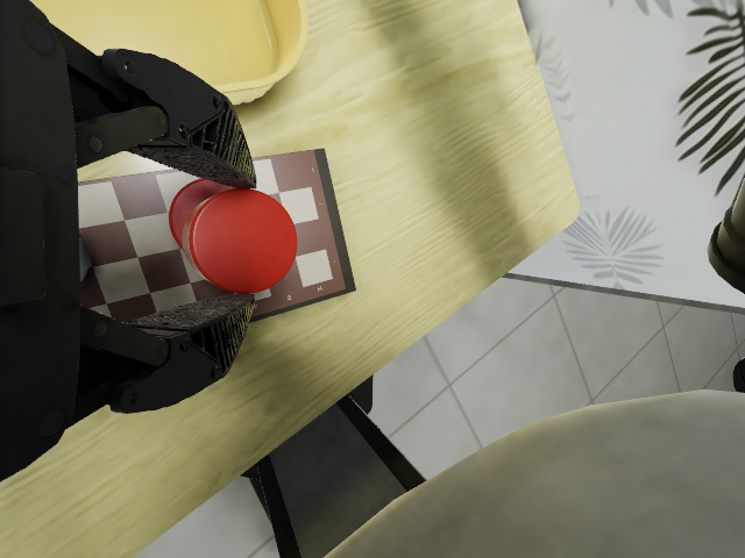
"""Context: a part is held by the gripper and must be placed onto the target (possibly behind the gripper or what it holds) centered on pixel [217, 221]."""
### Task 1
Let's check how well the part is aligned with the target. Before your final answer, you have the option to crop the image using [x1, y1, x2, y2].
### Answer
[150, 120, 390, 360]
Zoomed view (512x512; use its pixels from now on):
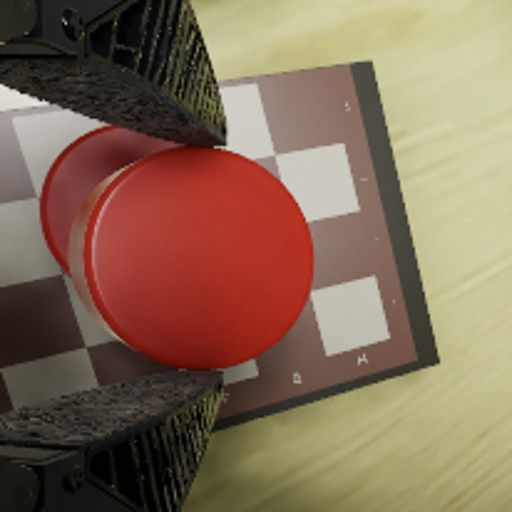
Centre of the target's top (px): (143, 215)
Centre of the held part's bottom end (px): (175, 257)
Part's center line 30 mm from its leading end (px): (202, 259)
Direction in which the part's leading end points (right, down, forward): [-0.54, -0.10, 0.84]
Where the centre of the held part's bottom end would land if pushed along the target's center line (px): (170, 256)
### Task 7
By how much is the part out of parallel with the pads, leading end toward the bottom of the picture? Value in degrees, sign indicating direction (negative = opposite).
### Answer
0
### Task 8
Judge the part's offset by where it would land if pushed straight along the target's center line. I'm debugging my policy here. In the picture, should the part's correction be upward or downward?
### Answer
Upward
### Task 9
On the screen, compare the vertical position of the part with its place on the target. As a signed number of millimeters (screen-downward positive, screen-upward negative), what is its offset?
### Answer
+12 mm
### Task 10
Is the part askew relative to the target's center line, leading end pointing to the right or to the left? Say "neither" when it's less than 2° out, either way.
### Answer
Left
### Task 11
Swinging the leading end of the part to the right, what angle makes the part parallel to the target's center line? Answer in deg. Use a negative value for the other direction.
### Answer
8
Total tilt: 8°
